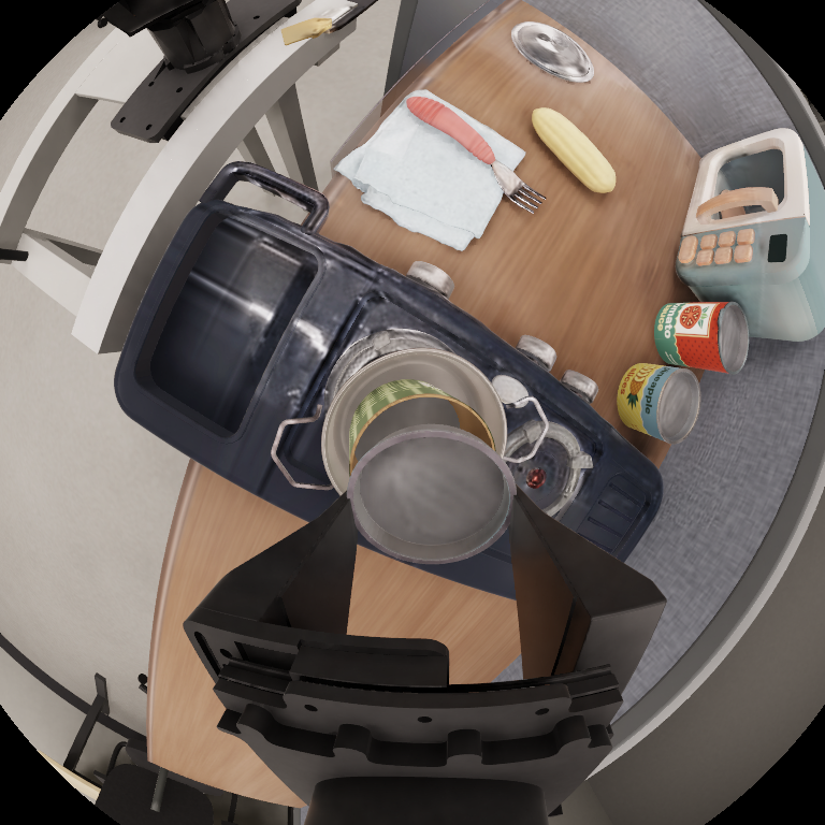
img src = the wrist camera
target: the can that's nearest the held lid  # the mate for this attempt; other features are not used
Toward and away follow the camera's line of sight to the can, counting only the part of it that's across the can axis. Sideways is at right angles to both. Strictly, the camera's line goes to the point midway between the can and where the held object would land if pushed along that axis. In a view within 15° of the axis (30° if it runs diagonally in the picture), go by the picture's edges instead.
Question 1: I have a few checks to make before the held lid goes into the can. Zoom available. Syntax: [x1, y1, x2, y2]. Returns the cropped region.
[200, 360, 510, 670]
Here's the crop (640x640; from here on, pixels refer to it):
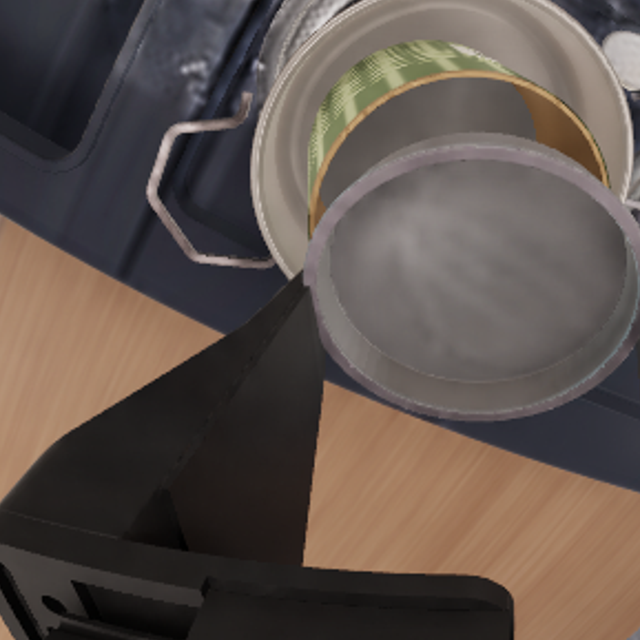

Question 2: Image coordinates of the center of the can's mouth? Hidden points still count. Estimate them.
[465, 224]

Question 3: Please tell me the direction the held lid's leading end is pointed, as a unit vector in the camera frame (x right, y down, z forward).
[0.06, -0.39, 0.92]

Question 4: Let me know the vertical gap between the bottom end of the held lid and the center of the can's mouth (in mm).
9.6

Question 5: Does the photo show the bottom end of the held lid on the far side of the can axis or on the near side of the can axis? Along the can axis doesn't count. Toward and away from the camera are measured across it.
far side

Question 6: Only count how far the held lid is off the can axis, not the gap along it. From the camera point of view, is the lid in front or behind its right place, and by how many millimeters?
Behind, 5.3 mm

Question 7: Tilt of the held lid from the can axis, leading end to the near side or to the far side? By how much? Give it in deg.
5° to the near side

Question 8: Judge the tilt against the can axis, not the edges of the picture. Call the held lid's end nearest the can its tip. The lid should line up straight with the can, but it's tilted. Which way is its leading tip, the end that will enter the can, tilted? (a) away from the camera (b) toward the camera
b

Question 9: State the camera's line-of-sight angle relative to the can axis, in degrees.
24

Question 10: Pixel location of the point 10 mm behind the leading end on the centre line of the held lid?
[477, 301]

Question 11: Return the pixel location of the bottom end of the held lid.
[478, 269]

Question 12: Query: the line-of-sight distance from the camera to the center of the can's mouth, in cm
14.5 cm

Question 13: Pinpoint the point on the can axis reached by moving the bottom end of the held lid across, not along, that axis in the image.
[475, 242]
